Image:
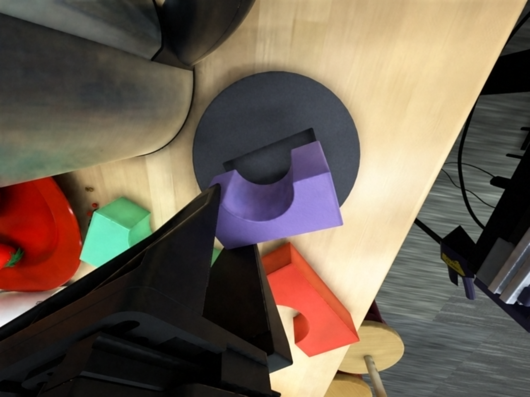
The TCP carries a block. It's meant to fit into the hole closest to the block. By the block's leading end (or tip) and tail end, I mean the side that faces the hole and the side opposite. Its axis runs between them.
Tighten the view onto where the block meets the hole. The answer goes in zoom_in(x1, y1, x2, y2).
zoom_in(200, 100, 370, 270)
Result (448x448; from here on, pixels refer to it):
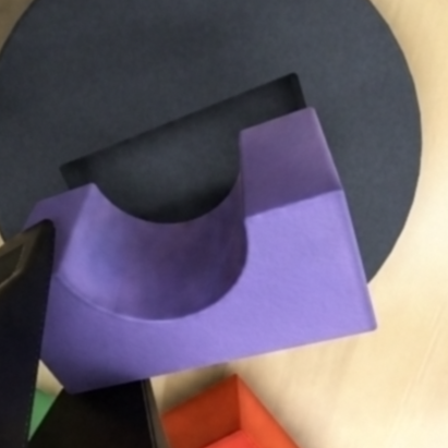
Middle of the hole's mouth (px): (194, 181)
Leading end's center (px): (188, 215)
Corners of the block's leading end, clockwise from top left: (35, 201), (313, 104), (345, 228), (97, 296)
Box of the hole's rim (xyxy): [57, 71, 332, 272]
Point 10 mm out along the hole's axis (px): (193, 190)
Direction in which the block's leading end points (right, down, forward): [0.08, -0.62, 0.78]
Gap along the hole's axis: 32.4 mm
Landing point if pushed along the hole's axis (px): (192, 181)
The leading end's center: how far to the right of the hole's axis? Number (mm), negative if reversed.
-0.6
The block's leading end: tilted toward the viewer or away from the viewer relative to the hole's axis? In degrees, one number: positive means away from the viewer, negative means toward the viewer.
-14
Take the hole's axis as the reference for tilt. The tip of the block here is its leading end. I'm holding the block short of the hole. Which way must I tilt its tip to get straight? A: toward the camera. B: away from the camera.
B
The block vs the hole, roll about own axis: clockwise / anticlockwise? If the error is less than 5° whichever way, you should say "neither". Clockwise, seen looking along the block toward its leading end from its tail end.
neither
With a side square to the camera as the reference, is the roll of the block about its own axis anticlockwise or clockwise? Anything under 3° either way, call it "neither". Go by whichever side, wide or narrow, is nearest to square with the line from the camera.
Anticlockwise
